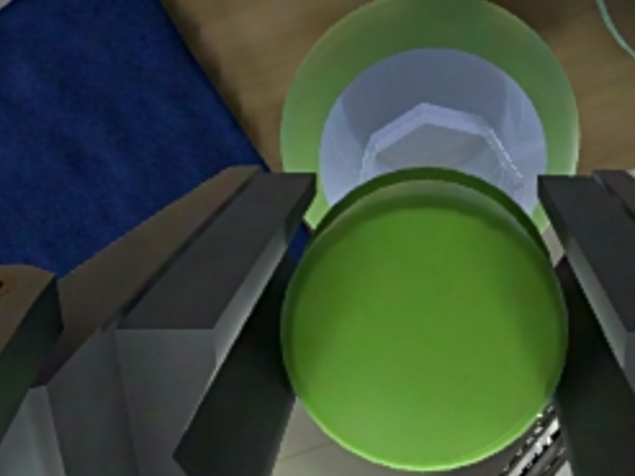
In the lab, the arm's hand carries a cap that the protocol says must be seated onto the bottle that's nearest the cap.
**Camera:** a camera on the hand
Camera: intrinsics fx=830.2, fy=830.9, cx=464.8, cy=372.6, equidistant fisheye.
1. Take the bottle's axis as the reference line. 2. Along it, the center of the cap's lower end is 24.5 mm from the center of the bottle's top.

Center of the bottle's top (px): (438, 200)
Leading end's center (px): (426, 295)
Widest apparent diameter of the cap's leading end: 256 px
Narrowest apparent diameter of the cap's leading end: 249 px
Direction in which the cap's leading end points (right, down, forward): [-0.03, -0.29, 0.96]
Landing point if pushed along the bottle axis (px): (424, 245)
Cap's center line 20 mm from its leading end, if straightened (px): (429, 356)
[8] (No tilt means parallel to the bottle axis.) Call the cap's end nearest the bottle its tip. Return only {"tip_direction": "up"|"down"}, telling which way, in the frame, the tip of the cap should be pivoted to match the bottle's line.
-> {"tip_direction": "up"}
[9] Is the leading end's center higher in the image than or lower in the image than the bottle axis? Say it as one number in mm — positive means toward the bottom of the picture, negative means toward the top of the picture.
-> 7.2
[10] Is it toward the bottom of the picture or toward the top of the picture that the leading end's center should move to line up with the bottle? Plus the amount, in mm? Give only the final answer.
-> Up, 7.2 mm
